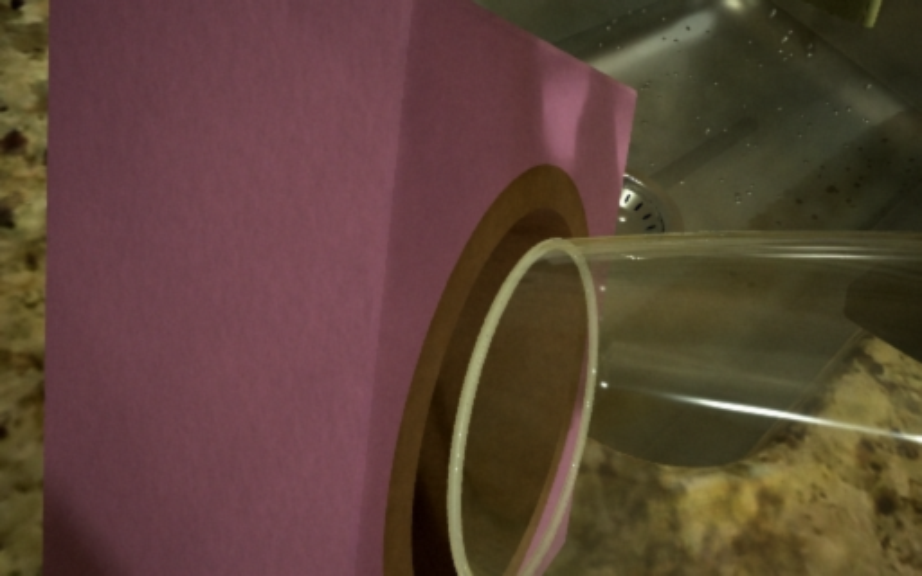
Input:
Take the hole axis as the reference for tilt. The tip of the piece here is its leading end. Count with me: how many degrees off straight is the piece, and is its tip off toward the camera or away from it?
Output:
3 degrees, away from the camera.

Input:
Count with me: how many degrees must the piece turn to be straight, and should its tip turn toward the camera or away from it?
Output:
3 degrees, toward the camera.

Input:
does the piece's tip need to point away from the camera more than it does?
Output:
no

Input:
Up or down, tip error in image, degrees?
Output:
Down 2°

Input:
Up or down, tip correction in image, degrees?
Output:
Up 2°

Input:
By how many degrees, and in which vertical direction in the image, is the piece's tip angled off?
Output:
2° down
